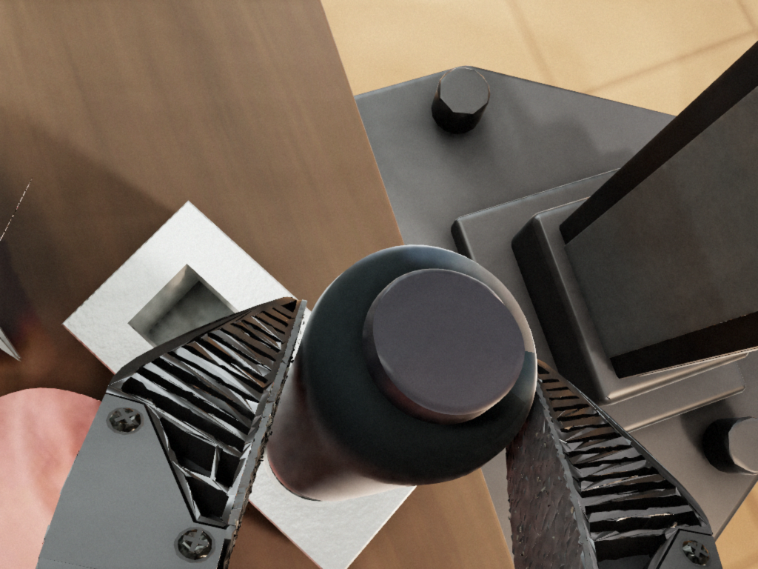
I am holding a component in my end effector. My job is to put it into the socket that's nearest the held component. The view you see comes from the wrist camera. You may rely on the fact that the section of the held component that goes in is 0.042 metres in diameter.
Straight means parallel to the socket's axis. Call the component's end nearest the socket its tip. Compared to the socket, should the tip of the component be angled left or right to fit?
Right.
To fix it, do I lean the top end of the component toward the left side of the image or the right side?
Left side
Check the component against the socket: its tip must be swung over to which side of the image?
Right
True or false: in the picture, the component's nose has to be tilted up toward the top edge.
True
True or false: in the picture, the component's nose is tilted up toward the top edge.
False
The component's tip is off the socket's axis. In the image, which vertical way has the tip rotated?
Down
